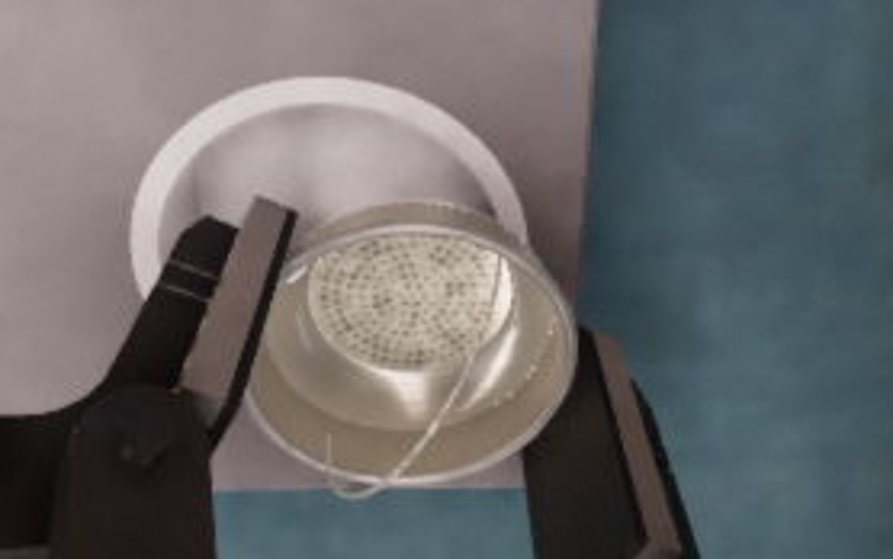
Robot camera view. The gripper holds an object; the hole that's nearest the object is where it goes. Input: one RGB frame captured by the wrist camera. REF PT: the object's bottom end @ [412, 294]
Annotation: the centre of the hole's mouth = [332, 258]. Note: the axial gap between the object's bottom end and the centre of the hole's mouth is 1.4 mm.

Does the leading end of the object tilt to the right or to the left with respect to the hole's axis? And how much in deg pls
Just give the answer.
left, 3.4°
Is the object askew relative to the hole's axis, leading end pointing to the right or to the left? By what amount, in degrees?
left, 3.4°
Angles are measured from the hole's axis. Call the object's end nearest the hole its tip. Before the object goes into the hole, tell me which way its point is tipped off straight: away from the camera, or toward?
Toward
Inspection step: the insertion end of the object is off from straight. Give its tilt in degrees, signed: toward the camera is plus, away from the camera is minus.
2.5°
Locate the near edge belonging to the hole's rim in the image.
[359, 106]
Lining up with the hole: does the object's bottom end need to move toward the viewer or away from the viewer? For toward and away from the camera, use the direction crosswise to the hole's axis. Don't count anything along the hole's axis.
toward
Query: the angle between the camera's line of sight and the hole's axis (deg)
37.6°
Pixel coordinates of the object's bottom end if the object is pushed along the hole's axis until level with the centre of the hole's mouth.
[412, 288]
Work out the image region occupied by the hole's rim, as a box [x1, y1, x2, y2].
[158, 103, 502, 394]
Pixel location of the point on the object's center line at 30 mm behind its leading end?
[405, 457]
